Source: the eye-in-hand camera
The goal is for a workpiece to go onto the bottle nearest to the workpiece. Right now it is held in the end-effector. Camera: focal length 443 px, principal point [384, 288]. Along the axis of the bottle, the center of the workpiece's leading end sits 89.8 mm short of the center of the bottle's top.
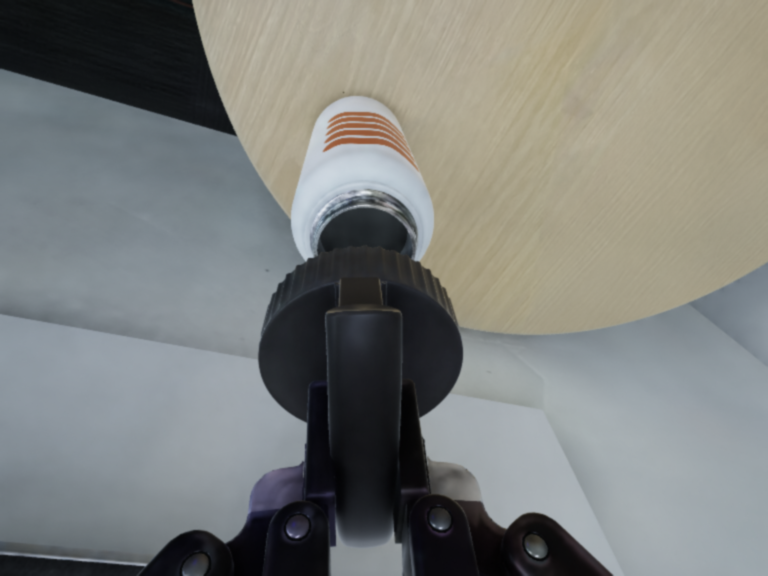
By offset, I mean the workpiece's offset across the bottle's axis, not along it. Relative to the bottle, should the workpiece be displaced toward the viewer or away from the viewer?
Away from the viewer
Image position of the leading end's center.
[361, 328]
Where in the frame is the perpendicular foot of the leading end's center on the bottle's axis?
[372, 361]
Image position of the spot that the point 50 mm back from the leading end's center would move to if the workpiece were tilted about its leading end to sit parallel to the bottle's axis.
[365, 439]
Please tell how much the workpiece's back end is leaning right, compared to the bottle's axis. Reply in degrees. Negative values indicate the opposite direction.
-0.3
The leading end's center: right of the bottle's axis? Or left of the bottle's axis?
left
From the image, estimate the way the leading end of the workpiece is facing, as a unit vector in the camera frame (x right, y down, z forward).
[-0.06, -0.54, 0.84]
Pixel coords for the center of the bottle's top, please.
[365, 252]
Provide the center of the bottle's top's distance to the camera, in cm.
24.9 cm
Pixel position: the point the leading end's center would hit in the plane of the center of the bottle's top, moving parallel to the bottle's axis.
[357, 225]
